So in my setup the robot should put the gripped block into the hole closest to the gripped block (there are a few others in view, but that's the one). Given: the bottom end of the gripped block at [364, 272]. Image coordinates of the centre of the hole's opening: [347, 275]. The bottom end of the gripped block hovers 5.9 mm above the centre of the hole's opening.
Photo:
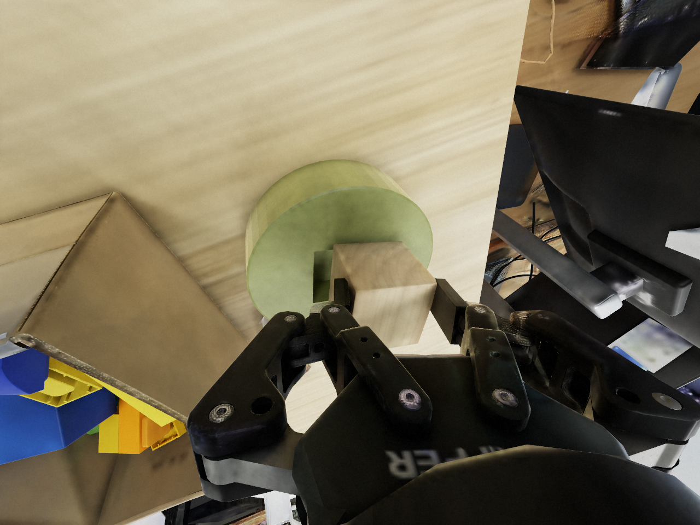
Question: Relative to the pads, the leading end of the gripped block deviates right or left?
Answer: left
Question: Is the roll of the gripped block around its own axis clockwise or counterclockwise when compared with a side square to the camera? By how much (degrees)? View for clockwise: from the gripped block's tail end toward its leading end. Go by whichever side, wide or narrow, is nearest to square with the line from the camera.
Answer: clockwise, 31°
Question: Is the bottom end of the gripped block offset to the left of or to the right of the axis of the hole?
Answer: right
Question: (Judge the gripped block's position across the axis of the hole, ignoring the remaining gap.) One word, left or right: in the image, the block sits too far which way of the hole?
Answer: right
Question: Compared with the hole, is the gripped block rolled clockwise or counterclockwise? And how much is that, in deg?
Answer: clockwise, 2°
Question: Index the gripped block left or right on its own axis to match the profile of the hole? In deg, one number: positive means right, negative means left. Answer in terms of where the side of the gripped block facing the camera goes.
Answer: -2
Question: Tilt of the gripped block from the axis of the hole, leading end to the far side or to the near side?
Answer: far side
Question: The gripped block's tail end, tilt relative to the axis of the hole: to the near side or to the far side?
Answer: near side
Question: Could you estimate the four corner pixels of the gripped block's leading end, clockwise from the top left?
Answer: [333, 243], [402, 240], [389, 295], [328, 302]
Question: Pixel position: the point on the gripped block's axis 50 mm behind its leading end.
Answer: [390, 320]
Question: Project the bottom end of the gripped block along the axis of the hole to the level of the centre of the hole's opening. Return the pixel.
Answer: [361, 267]
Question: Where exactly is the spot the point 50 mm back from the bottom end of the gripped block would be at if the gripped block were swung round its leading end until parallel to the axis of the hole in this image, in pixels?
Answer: [390, 326]
